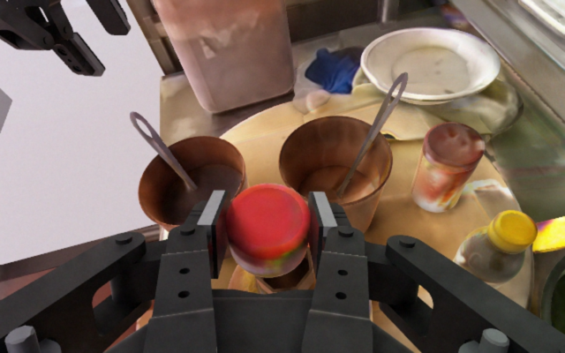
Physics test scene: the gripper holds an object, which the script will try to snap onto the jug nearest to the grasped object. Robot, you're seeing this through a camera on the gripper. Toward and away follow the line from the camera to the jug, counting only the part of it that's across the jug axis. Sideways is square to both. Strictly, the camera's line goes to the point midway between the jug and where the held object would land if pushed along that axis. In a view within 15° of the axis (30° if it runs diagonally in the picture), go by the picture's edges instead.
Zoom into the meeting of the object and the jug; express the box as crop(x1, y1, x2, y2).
crop(190, 160, 320, 290)
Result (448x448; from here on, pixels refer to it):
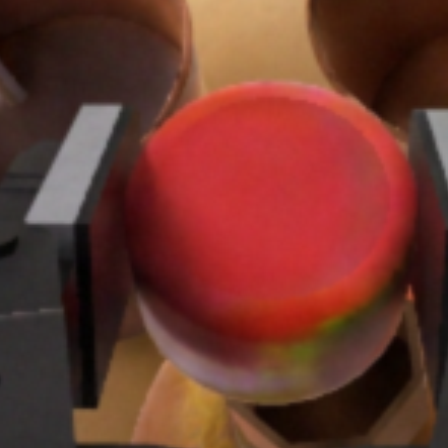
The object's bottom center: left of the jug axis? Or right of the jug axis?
Left
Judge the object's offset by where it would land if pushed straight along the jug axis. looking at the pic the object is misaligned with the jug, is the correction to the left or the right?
to the right
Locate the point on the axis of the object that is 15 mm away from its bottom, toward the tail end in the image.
[272, 221]
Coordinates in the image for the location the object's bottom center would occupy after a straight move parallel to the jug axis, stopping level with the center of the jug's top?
[295, 329]
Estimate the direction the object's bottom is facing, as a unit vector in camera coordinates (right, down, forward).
[-0.03, 0.61, 0.79]
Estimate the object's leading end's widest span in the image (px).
270
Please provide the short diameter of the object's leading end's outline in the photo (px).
242
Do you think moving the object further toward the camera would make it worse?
No
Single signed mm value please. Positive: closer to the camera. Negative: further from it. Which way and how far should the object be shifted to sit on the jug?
4.9
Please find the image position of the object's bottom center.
[273, 277]
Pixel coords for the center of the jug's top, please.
[321, 352]
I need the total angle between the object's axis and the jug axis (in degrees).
10
